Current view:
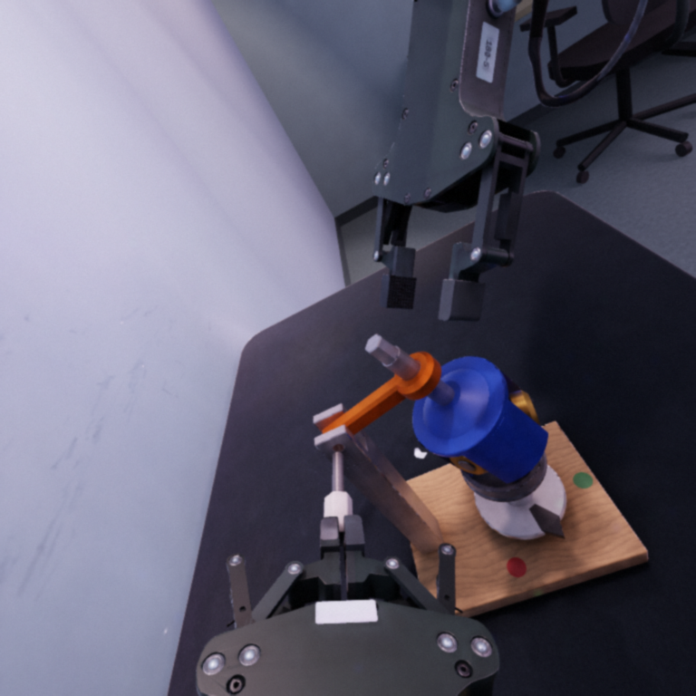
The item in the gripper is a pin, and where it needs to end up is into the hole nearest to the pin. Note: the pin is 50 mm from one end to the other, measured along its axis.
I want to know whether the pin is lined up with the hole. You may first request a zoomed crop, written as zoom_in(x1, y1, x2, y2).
zoom_in(270, 410, 370, 510)
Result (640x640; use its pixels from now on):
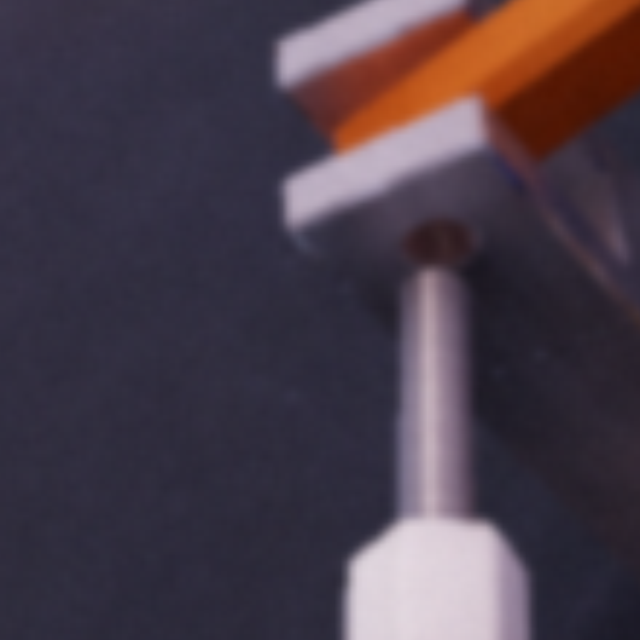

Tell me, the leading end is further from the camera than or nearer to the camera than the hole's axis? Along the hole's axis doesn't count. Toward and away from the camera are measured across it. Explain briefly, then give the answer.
Leading end at (435, 283), hole at (439, 245)
Gap along the axis ≈ 1.3 mm
Pushed straight in, it lands at (433, 272)
Its miss has a component of 25.9 px further from the camera
Scale that way ≈ 7.08 px/mm
Offset = 25.9 / 7.08 = 3.7 mm
Answer: Further

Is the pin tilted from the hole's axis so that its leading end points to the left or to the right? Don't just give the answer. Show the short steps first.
Leading end at (435, 283)
30 mm back along its center line: (437, 584)
If it were straight, that would be at (466, 590)
The difference has a component of 28.1 px to the left
At about 12.65 px/mm, that's 28.1 / 12.65 = 2.2 mm
Its rear end leans asin(2.2 / 30) = 4° that way, so its leading end points to the right
Answer: Right
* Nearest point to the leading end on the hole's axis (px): (440, 257)
